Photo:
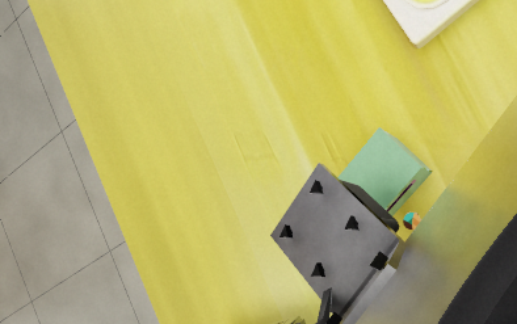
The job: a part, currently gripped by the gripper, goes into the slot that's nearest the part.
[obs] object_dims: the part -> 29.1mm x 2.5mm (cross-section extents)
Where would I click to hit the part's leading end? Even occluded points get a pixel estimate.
[405, 215]
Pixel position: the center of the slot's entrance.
[393, 204]
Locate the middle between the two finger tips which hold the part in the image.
[442, 243]
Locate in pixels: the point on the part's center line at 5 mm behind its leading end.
[412, 221]
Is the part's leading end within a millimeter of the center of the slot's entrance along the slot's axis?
no
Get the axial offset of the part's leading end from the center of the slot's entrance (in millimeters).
10
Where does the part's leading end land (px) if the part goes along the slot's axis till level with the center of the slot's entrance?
[392, 202]
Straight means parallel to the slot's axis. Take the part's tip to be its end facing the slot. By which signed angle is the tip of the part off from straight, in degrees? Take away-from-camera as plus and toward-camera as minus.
-7°
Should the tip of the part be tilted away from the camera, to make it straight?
Yes
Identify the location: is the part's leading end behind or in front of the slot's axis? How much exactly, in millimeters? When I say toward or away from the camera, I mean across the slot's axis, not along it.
Hard to tell from this view: somewhere between 11 mm in front and 5 mm behind. A closer look or another angle would help.
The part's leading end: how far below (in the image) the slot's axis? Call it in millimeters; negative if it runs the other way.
0
